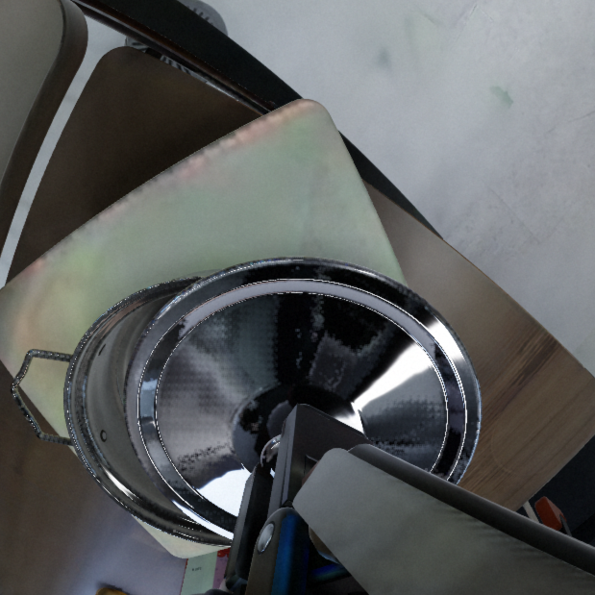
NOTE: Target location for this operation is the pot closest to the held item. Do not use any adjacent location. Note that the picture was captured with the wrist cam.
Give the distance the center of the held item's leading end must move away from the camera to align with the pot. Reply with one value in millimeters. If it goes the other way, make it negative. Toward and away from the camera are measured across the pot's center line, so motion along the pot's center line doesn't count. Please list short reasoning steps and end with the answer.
Leading end at [299, 435], pot at [221, 442]
Gap along the axis ≈ 5.1 mm
Pushed straight on, it lands at [298, 424]
Its miss has a component of 25.6 px closer to the camera
Scale that way ≈ 2.76 px/mm
Offset = 25.6 / 2.76 = 9.3 mm
So: +9.3

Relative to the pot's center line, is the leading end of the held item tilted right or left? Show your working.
Leading end at [299, 435]
10 mm back along its center line: [296, 459]
If it were straight, that would be at [300, 459]
The difference has a component of 3.3 px left
At about 3.95 px/mm, that's 3.3 / 3.95 = 0.8 mm
Its tail end leans asin(0.8 / 10) = 5° that way, so its leading end points right
So: Right

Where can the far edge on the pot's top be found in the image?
[220, 547]

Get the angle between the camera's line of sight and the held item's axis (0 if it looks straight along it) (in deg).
38
